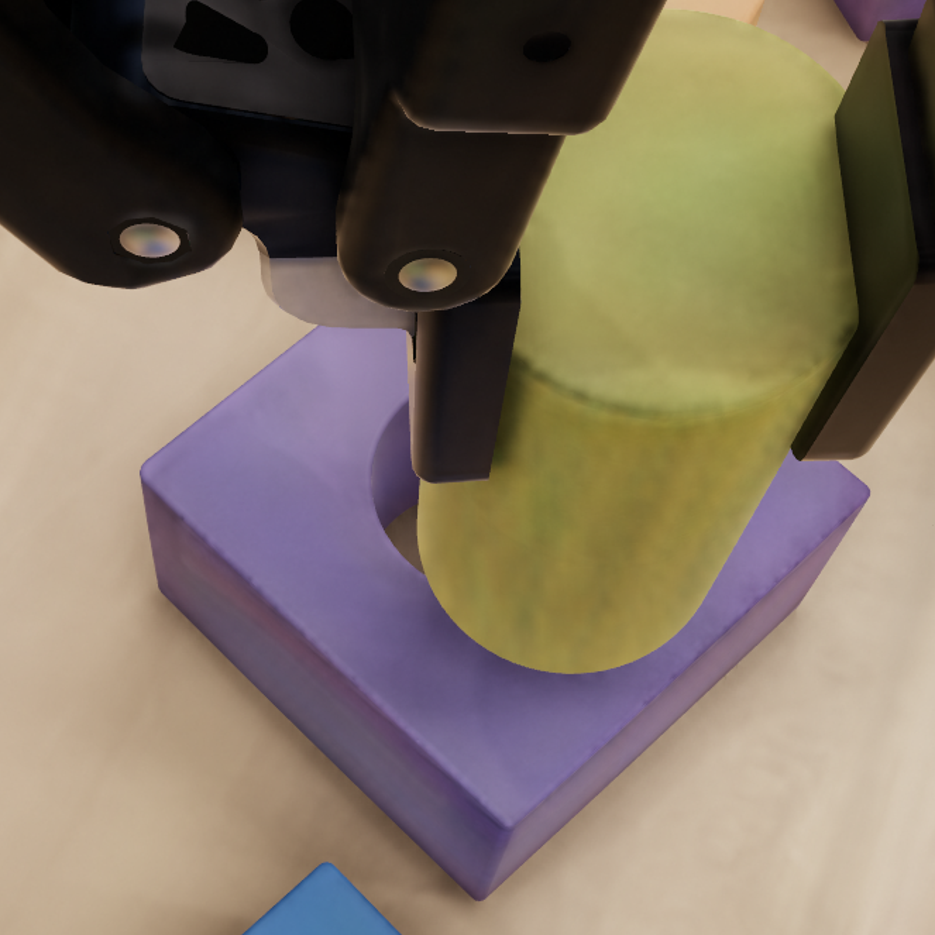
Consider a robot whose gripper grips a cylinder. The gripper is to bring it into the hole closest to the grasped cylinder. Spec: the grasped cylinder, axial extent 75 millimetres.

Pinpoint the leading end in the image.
[568, 529]

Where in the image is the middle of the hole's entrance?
[506, 479]

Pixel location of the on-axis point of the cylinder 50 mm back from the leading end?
[625, 346]

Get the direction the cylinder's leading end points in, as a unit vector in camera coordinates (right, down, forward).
[-0.01, 0.23, 0.97]

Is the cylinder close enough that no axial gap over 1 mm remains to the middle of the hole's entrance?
No

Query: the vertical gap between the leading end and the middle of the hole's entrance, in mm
23 mm

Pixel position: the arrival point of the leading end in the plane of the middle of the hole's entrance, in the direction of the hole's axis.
[543, 611]

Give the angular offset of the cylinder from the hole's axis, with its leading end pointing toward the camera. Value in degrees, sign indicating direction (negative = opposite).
-8.2

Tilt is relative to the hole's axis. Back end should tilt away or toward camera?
away

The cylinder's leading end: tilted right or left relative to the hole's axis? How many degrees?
Right, 0.3°

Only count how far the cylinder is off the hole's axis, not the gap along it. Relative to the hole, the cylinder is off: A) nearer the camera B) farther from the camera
A

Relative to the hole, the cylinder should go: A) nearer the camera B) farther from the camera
B
